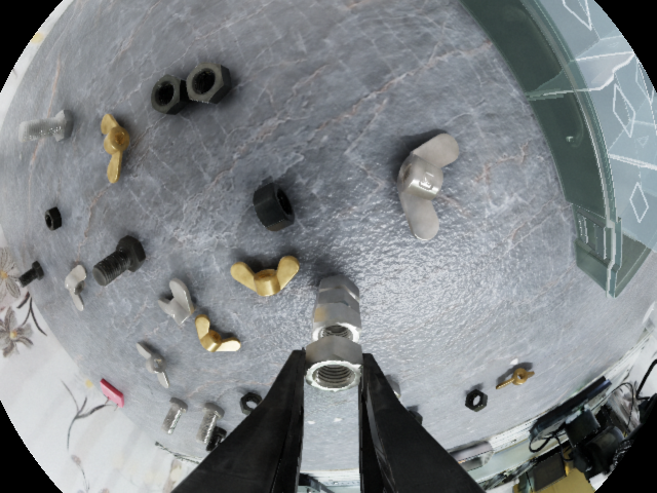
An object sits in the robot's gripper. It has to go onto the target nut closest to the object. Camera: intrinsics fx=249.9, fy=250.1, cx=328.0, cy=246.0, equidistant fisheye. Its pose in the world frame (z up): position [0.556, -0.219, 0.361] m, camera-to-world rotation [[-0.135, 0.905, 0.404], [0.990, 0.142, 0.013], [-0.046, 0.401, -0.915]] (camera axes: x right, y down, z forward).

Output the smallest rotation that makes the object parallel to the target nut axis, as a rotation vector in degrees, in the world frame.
[1, 0, 0]

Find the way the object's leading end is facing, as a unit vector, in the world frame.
[0.00, -0.02, -1.00]

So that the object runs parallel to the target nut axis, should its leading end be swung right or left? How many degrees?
right, 1°

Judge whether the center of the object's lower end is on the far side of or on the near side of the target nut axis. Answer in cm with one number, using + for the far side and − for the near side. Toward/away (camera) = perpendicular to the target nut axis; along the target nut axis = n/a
-0.18

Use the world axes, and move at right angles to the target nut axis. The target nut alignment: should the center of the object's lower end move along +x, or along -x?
+x
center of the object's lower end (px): (333, 354)
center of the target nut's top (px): (335, 337)
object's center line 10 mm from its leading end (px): (333, 371)
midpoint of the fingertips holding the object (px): (333, 364)
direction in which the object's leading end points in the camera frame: [0.02, -0.40, 0.92]
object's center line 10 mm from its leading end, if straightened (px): (333, 371)
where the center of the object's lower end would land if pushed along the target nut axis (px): (334, 335)
